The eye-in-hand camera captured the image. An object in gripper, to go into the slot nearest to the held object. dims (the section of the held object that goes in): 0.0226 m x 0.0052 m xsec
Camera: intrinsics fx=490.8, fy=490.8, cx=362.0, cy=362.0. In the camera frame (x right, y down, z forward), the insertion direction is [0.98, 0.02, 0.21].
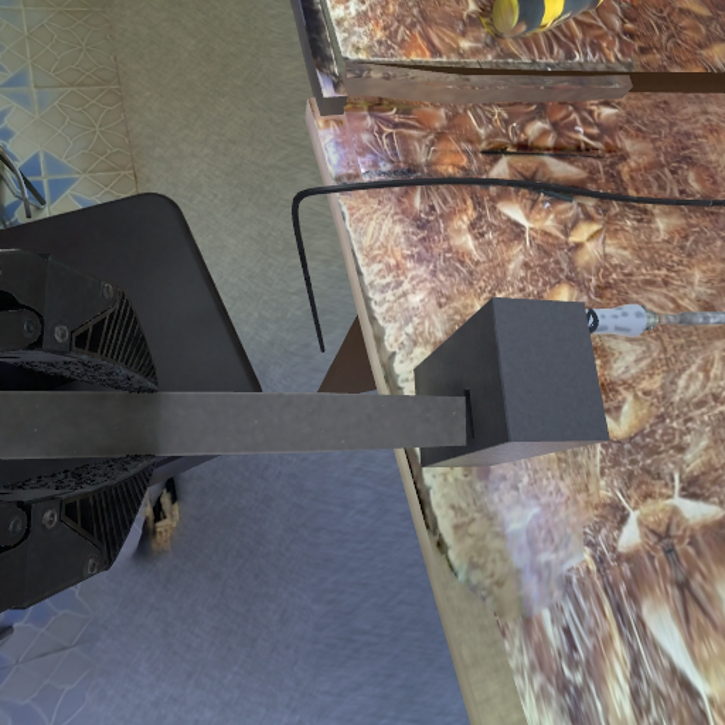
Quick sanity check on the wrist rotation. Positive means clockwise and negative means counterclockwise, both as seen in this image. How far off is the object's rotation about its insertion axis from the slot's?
12°
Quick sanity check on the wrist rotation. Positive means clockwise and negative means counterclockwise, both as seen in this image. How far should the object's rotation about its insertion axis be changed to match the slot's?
-12°
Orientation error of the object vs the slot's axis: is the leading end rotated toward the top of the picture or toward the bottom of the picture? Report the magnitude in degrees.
0°
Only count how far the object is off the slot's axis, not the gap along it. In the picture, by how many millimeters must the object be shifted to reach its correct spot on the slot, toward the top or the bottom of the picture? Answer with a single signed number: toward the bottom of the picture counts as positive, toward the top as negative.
-3.3 mm
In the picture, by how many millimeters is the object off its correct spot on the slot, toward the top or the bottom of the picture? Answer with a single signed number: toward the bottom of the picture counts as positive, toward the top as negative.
+3.3 mm
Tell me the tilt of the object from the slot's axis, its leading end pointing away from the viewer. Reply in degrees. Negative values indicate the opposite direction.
0
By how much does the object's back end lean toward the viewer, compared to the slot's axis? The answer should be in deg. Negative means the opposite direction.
0
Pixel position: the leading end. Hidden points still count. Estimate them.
[463, 420]
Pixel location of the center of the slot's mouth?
[468, 413]
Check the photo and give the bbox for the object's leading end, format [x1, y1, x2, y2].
[460, 396, 466, 445]
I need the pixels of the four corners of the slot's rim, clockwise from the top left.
[463, 389], [469, 386], [474, 438], [468, 440]
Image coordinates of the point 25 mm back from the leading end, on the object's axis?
[410, 421]
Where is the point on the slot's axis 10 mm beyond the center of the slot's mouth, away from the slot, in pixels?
[448, 413]
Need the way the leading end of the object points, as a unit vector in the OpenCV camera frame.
[0.98, 0.01, 0.21]
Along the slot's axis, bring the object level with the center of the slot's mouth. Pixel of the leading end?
[469, 420]
